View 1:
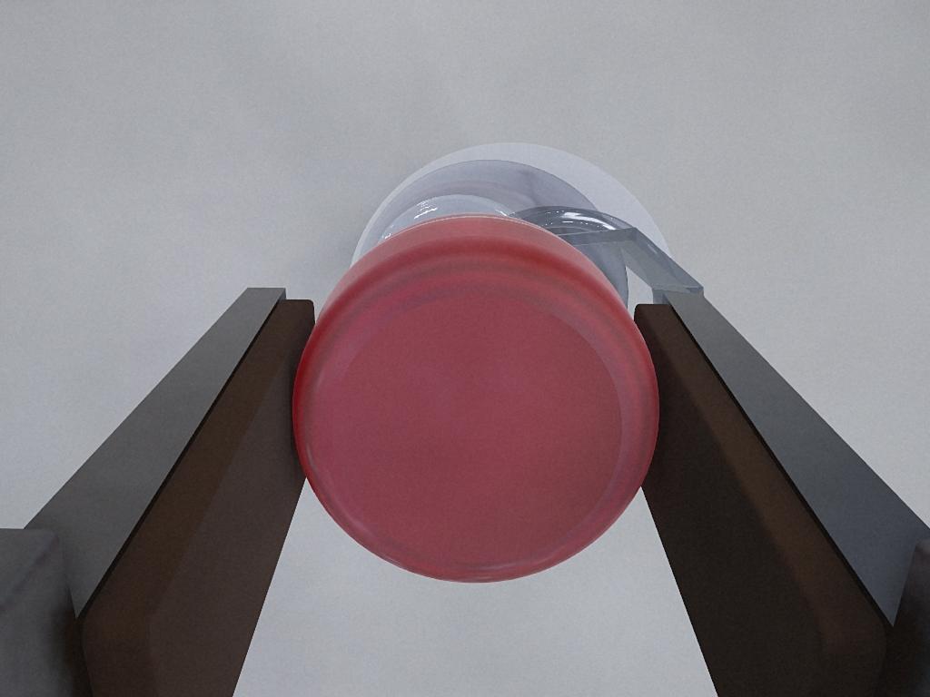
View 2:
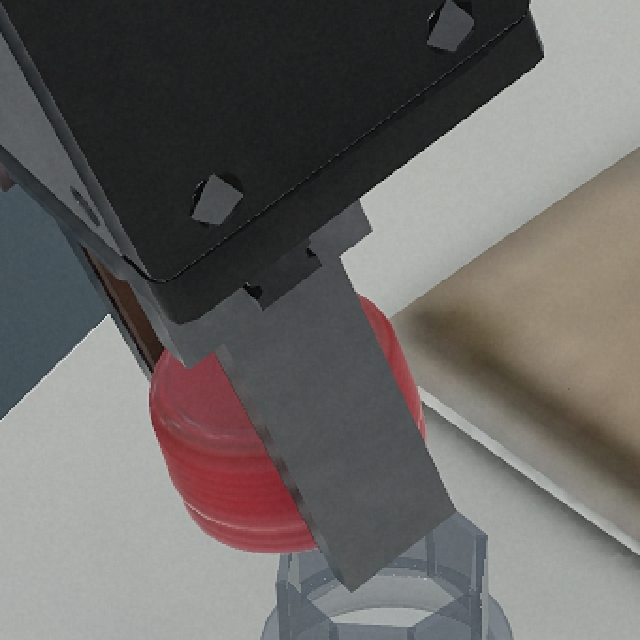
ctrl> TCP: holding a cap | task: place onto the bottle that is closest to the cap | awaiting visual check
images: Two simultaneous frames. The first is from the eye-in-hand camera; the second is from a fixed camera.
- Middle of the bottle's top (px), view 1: (598, 344)
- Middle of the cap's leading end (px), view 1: (472, 365)
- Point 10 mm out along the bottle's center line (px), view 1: (623, 354)
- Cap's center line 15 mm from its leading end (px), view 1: (475, 421)
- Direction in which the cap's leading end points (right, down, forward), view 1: [0.00, -0.30, 0.95]
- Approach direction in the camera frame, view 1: [-0.09, -0.11, 0.99]
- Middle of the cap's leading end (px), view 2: (304, 460)
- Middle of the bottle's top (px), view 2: (381, 559)
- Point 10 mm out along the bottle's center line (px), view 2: (378, 500)
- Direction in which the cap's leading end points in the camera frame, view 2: [0.27, 0.73, 0.62]
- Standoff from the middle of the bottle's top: 6.1 mm
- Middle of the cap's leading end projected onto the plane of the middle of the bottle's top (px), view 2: (306, 496)
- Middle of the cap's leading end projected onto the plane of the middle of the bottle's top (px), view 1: (467, 357)

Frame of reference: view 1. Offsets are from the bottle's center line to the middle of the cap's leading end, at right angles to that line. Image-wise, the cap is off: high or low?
Low

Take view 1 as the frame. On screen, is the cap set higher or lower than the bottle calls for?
lower

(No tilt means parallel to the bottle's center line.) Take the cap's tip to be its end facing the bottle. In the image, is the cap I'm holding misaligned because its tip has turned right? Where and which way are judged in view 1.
Yes

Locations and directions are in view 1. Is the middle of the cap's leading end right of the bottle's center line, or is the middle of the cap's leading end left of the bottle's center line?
Left

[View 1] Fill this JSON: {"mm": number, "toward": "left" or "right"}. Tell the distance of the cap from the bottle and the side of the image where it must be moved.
{"mm": 14.8, "toward": "right"}

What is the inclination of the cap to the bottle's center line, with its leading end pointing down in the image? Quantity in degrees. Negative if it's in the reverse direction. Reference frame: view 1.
-11

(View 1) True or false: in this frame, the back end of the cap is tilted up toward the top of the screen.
False

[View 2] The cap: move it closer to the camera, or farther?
Closer

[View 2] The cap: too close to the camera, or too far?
Too far

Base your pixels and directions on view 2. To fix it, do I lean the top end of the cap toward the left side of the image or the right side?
Right side
